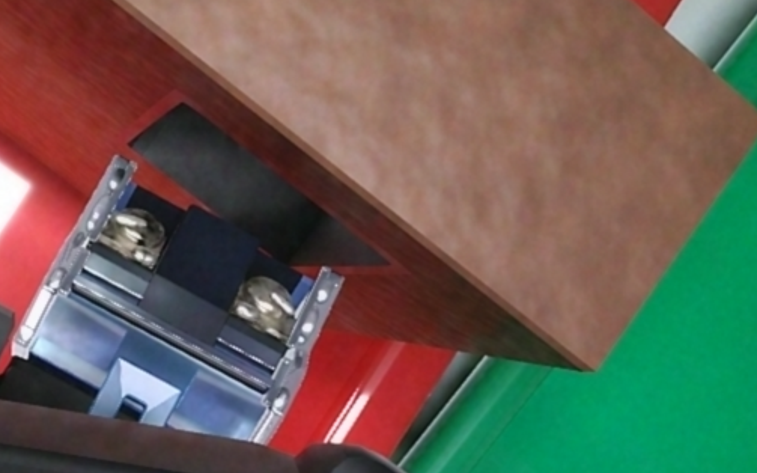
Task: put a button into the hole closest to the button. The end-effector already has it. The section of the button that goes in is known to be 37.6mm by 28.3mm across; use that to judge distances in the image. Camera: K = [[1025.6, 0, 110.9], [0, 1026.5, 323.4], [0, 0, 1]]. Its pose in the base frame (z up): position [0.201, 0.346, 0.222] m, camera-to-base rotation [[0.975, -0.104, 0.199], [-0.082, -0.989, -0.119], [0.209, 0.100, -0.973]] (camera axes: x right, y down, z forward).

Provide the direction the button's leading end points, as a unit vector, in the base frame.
[0.58, 0.79, -0.18]

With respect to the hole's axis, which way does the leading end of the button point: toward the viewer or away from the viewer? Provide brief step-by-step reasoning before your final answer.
If it were straight, the button would be seen about 81° from end-on
It's seen about 72° from end-on
Its back end leans 81 - 72 = 9° toward the viewer, so its leading end points away from the viewer
Final answer: Away

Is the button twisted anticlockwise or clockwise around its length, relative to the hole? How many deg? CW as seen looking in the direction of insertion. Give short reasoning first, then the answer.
Across its leading end, its midline runs from (103, 192) to (306, 302)
Matched to the hole, that would run from (106, 188) to (300, 305)
So it's rolled about 9° anticlockwise
Final answer: Anticlockwise, 9°

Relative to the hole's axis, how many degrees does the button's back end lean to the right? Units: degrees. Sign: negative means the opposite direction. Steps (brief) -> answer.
Leading end at (204, 247)
20 mm back along its center line: (129, 391)
If it were straight, that would be at (109, 381)
The difference has a component of 22.6 px to the right
At about 8.37 px/mm, that's 22.6 / 8.37 = 2.7 mm
Its back end leans asin(2.7 / 20) = 8° that way, so its leading end points to the left
Final answer: 8

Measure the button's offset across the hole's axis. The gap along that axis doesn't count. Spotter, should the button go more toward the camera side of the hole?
No

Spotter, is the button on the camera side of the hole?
Yes
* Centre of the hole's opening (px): (242, 197)
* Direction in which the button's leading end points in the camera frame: [0.46, -0.86, 0.20]
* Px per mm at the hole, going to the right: 7.9
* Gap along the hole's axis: 8.6 mm
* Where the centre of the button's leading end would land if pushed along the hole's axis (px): (245, 190)
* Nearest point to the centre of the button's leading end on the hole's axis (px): (202, 252)
